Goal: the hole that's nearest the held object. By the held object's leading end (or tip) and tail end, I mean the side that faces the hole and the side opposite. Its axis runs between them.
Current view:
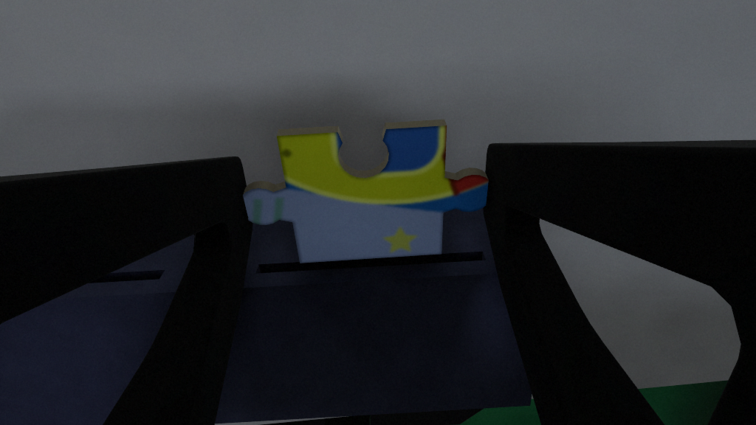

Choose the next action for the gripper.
Tilt the held object's tail end 7° further from the camera, pivoting on its leading end. Move the held object 2 mm further from the camera. Then push it straight in.
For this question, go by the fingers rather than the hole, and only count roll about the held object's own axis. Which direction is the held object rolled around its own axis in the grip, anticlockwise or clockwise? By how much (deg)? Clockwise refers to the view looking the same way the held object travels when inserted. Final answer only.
Anticlockwise, 1°
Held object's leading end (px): (370, 254)
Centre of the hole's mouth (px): (370, 262)
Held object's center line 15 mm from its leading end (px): (366, 193)
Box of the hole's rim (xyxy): [255, 251, 485, 273]
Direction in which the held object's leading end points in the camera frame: [0.05, 0.82, 0.57]
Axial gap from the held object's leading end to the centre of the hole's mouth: 3 mm
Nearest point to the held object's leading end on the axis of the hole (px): (369, 249)
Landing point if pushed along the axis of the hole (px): (371, 267)
